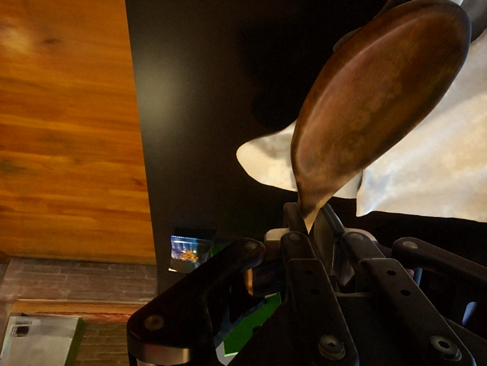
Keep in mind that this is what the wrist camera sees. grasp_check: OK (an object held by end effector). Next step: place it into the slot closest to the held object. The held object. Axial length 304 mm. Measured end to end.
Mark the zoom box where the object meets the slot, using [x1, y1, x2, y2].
[220, 240, 320, 340]
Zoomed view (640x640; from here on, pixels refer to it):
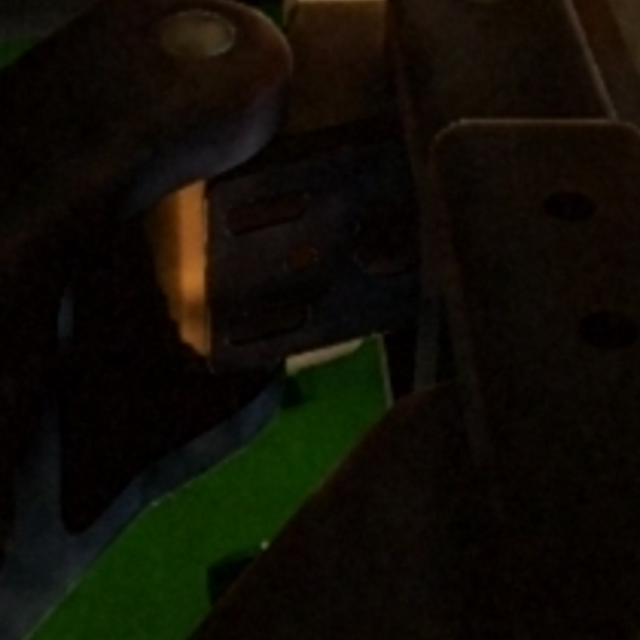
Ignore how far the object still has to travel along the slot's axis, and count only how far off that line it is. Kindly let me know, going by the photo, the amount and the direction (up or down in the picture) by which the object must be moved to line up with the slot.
Down, 5.1 mm
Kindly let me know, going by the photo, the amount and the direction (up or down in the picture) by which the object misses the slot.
Up, 5.1 mm
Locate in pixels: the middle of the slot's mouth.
(244, 386)
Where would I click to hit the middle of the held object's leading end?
(288, 348)
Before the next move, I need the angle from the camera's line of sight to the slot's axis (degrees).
13°
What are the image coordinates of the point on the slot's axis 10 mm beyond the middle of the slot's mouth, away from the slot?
(251, 373)
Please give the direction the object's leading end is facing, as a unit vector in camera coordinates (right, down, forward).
[-0.06, 0.53, 0.84]
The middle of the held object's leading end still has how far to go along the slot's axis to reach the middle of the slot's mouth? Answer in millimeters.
Can't tell exactly when looking along the axis: roughly 0 to 28 mm. A side view would settle it.
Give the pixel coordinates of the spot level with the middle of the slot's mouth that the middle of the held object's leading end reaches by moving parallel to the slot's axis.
(284, 355)
